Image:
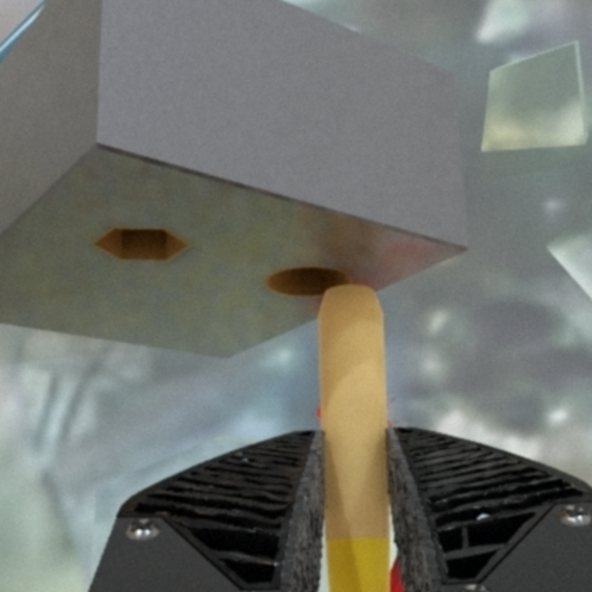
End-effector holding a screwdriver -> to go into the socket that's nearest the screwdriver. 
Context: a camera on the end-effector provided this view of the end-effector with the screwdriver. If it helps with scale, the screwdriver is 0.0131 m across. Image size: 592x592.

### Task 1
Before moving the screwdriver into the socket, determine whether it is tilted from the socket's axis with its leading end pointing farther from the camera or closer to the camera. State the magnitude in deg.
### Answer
0 degrees
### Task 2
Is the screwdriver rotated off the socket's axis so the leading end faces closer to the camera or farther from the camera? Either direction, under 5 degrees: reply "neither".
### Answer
neither
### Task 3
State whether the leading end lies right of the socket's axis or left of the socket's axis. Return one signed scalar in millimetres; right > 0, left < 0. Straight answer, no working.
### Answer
8.4
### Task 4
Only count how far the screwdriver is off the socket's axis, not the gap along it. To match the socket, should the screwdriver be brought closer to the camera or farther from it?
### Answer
Farther
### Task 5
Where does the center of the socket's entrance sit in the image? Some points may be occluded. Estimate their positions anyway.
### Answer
[308, 282]
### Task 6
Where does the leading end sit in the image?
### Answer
[349, 292]
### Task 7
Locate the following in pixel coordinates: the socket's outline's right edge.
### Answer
[350, 280]
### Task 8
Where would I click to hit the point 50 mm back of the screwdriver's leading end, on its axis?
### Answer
[357, 543]
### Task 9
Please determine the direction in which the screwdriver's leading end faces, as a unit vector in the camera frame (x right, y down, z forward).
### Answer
[-0.03, -0.96, 0.29]
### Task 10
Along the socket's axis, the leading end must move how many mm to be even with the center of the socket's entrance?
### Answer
3.6 mm
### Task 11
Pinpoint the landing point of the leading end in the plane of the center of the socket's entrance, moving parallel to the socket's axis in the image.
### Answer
[349, 276]
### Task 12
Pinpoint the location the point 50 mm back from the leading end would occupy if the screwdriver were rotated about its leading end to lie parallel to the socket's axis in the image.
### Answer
[361, 543]
